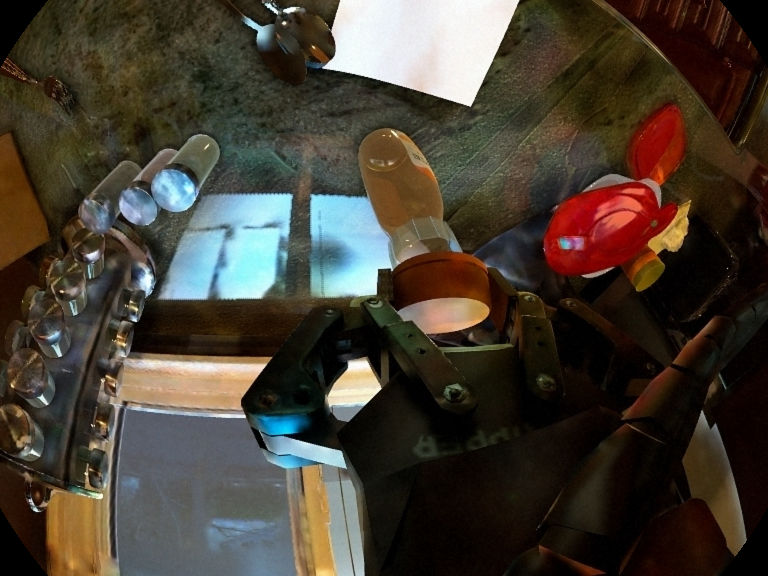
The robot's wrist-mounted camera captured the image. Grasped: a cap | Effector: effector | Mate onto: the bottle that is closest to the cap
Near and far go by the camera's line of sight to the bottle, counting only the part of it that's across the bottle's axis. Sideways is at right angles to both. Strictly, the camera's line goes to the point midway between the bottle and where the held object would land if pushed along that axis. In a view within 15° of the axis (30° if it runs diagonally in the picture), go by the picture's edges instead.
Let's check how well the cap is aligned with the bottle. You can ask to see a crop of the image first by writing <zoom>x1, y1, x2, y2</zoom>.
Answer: <zoom>290, 190, 530, 430</zoom>
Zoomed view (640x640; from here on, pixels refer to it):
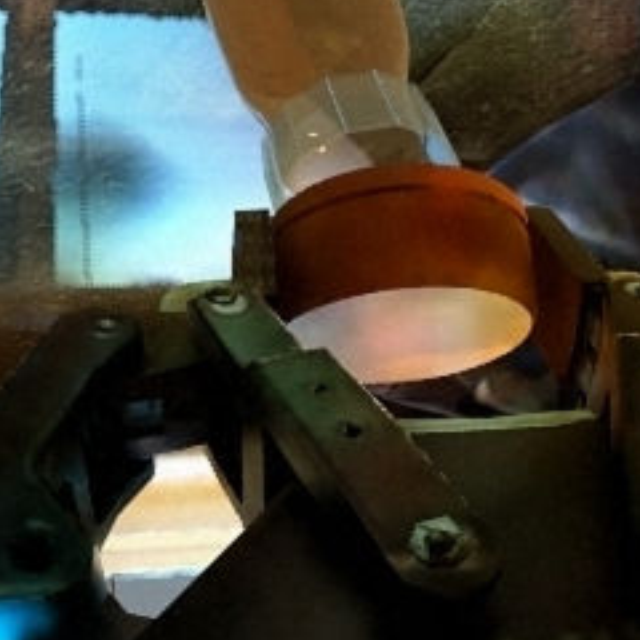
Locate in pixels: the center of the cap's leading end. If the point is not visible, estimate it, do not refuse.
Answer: (395, 233)
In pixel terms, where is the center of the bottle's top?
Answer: (369, 196)
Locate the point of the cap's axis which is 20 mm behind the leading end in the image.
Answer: (403, 323)
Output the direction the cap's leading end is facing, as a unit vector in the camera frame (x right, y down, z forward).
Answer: [-0.01, -0.88, 0.47]
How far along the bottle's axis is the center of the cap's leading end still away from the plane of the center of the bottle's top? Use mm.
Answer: 29.9 mm
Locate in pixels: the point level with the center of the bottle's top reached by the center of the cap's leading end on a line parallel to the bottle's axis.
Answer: (357, 138)
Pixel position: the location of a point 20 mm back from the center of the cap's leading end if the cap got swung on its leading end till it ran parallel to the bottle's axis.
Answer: (424, 311)
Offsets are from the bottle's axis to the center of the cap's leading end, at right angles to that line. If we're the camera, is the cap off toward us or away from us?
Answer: toward us
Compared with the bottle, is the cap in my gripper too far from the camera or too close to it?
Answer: It's too close to the camera.
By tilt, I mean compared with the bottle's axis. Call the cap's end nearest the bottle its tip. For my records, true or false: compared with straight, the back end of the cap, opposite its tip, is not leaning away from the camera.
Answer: False
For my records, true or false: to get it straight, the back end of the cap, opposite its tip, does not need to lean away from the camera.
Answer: True
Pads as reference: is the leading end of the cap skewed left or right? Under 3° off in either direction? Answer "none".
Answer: none
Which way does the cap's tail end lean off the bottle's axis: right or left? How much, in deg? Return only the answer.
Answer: Left, 13°
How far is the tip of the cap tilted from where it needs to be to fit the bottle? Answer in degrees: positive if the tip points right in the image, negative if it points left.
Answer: +13°
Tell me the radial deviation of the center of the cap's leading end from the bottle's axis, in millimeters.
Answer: 20.3 mm
